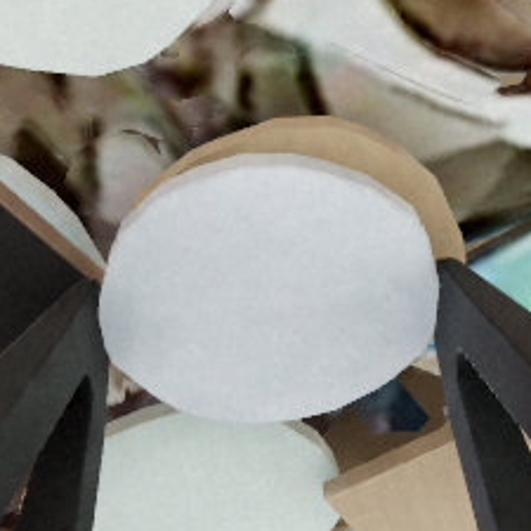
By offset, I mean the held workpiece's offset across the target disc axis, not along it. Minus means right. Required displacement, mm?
-3.3 mm
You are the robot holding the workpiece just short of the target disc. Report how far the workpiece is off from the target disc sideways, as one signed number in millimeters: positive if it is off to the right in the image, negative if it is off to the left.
-3.3 mm
